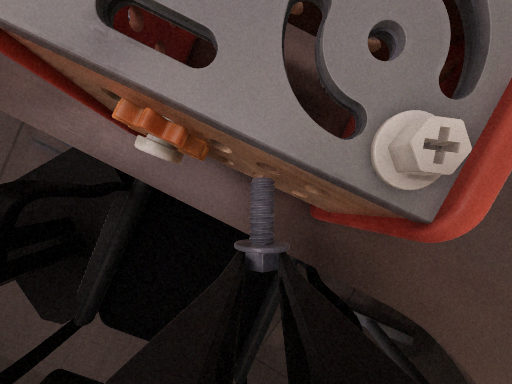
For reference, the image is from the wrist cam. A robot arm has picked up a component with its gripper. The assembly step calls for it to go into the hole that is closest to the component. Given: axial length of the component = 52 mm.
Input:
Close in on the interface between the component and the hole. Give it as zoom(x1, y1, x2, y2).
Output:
zoom(150, 110, 330, 290)
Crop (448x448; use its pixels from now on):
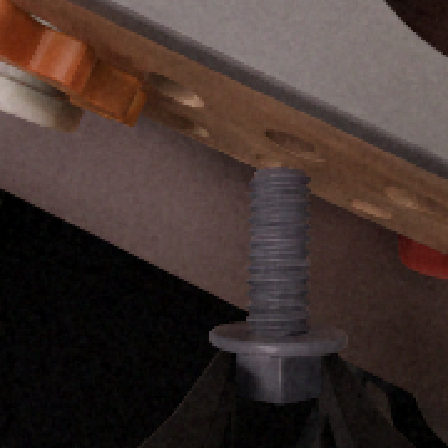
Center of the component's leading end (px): [282, 172]
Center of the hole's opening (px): [295, 146]
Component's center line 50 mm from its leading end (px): [279, 380]
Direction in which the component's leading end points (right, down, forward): [0.02, -0.99, 0.13]
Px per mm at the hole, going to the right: 3.8
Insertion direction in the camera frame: [0.41, -0.91, 0.11]
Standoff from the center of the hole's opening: 9 mm
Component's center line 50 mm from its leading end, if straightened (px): [198, 360]
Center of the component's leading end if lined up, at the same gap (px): [282, 175]
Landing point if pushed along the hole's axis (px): [295, 142]
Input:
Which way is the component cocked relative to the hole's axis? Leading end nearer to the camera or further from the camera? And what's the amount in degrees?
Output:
Further, 2 deg
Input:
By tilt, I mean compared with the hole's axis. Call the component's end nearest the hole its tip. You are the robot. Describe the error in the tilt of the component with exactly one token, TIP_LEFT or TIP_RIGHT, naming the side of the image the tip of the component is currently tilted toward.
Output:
TIP_LEFT
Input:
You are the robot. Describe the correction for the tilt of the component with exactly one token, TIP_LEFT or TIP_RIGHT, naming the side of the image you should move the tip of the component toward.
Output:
TIP_RIGHT
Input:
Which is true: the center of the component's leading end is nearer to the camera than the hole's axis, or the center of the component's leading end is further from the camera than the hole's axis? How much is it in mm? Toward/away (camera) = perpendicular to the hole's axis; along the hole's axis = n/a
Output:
Can't tell exactly from this view: somewhere between 7 mm nearer and 4 mm further. I'd look again from closer, or from another side.
